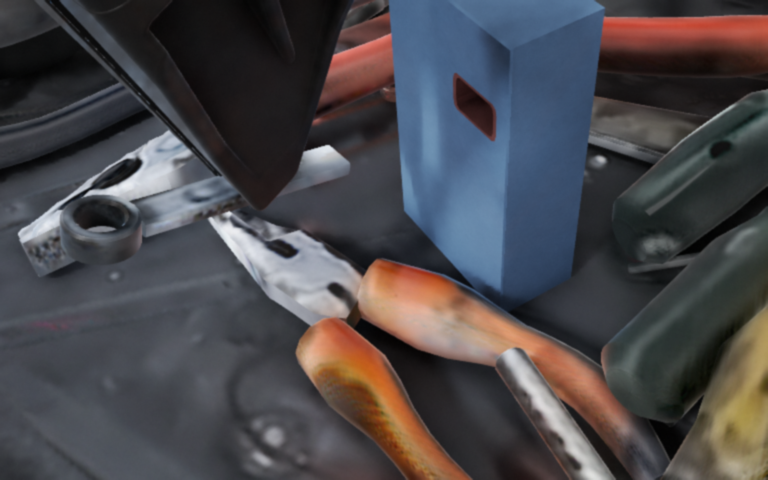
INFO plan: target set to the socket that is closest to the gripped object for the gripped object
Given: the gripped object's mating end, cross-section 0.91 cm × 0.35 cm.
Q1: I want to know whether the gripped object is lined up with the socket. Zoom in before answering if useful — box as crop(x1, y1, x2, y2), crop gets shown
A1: crop(270, 0, 590, 320)
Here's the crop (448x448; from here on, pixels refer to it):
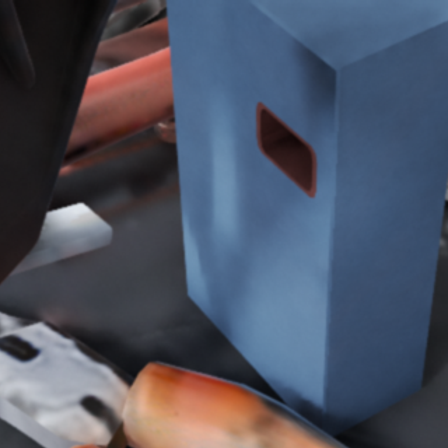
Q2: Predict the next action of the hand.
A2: Swing the gripped object's back end 6 deg toward the bottom of the picture and 17 deg to the far side, pivoting on its leading end. Shift the gripped object 8.1 mm to the near side. Then slide it straight in.
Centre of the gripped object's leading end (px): (95, 223)
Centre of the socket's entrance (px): (285, 149)
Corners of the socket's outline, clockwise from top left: (260, 105), (312, 151), (311, 195), (260, 148)
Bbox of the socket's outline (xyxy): [260, 105, 312, 195]
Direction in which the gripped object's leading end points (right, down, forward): [0.76, -0.29, 0.58]
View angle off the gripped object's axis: 56 deg
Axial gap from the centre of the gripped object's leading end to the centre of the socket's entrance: 33.1 mm
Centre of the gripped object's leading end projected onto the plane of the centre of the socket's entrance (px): (261, 147)
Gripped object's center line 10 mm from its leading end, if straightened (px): (41, 248)
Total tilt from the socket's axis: 18 deg
